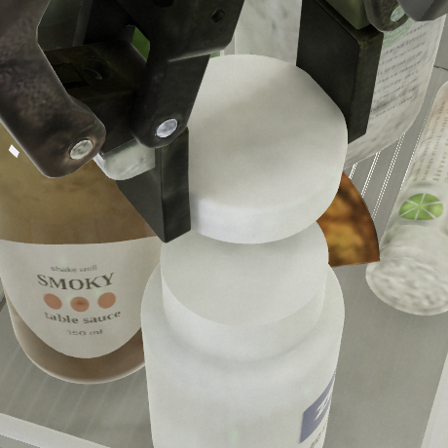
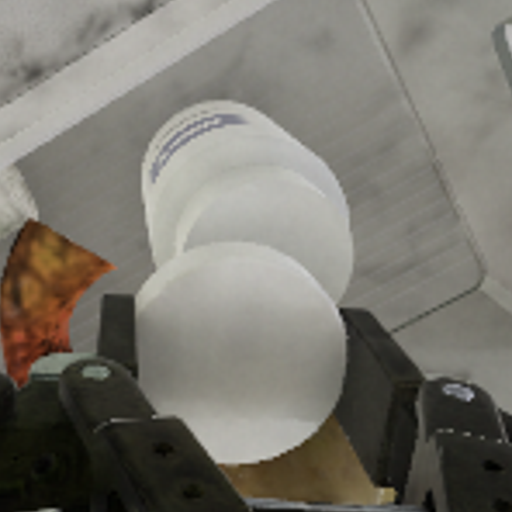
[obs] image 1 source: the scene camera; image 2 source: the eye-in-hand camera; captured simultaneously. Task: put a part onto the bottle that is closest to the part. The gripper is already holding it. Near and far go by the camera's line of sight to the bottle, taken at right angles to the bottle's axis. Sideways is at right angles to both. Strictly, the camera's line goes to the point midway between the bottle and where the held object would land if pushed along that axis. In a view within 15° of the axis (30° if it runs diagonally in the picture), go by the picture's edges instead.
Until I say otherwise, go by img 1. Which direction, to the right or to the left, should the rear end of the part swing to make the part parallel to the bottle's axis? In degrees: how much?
3° left

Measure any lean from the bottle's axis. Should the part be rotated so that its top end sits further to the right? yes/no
no

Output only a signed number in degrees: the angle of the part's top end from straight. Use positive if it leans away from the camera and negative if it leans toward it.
-3

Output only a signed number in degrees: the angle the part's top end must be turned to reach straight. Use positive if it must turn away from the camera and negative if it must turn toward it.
3

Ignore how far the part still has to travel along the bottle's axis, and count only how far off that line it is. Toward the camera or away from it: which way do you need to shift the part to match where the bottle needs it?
Toward

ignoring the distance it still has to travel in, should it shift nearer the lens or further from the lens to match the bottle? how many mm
nearer the lens, 17.1 mm

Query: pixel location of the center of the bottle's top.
(244, 254)

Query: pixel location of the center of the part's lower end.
(244, 162)

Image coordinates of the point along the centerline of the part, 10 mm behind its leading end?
(247, 137)

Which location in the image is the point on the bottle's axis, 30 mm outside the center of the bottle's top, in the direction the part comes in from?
(246, 177)

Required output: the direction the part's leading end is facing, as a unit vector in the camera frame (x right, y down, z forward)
[-0.15, 0.56, 0.82]

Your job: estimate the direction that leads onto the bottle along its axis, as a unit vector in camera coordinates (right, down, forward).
[-0.10, 0.61, 0.79]

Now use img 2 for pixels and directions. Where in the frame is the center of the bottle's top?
(267, 265)

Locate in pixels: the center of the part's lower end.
(227, 342)

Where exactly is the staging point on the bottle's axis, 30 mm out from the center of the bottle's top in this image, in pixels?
(296, 315)

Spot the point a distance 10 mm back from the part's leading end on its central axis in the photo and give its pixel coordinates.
(234, 359)

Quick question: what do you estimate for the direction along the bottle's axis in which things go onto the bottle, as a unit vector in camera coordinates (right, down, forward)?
[-0.01, -0.35, 0.94]

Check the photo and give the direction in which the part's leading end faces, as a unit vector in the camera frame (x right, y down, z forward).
[-0.01, -0.28, 0.96]

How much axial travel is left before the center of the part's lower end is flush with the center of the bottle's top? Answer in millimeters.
14.3 mm

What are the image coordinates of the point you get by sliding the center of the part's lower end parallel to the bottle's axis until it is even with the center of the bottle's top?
(219, 317)

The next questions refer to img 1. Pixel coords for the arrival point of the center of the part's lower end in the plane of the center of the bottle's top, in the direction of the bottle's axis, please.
(244, 198)

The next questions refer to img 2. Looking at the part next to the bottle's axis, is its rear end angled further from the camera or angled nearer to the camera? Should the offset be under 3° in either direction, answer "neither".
nearer

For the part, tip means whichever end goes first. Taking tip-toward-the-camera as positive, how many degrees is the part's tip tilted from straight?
-4 degrees

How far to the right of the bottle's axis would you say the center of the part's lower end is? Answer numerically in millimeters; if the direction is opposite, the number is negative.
-15.4
